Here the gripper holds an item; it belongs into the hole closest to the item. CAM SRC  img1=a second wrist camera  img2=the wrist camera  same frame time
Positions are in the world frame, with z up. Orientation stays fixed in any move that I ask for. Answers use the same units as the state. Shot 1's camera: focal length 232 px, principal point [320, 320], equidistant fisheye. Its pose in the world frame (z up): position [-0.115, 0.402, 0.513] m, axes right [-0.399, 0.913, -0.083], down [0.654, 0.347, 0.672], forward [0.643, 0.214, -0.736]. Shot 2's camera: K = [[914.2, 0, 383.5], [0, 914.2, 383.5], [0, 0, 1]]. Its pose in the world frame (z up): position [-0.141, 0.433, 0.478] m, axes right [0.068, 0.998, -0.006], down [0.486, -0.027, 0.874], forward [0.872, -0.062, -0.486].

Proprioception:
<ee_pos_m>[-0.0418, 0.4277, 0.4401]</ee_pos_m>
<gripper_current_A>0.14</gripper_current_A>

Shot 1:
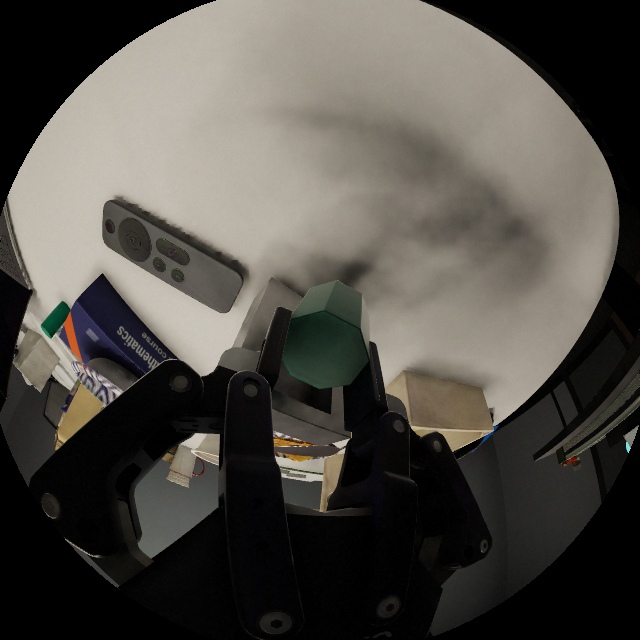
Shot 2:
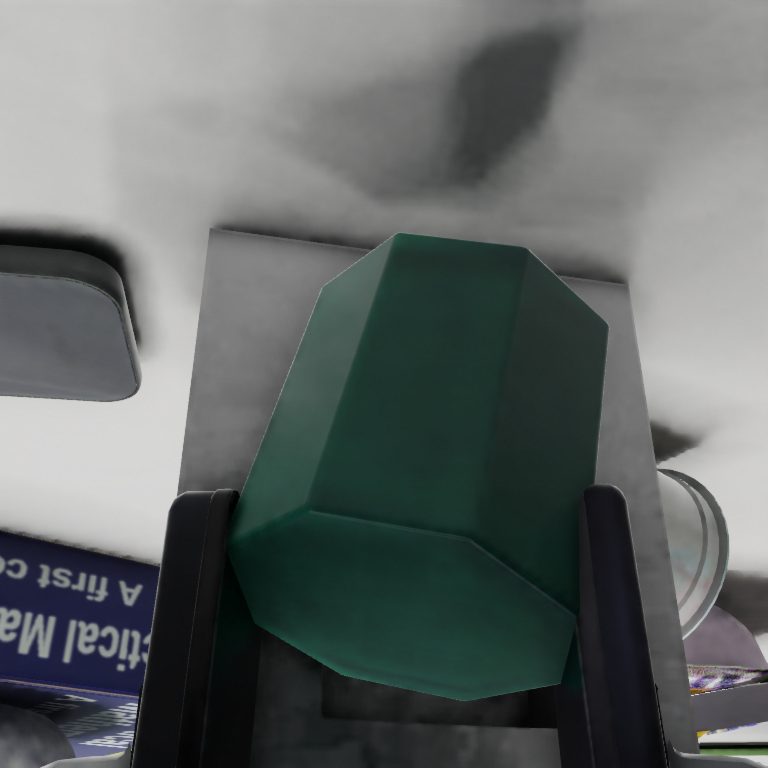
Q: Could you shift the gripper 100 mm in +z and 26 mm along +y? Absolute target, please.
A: [-0.0418, 0.4537, 0.5401]
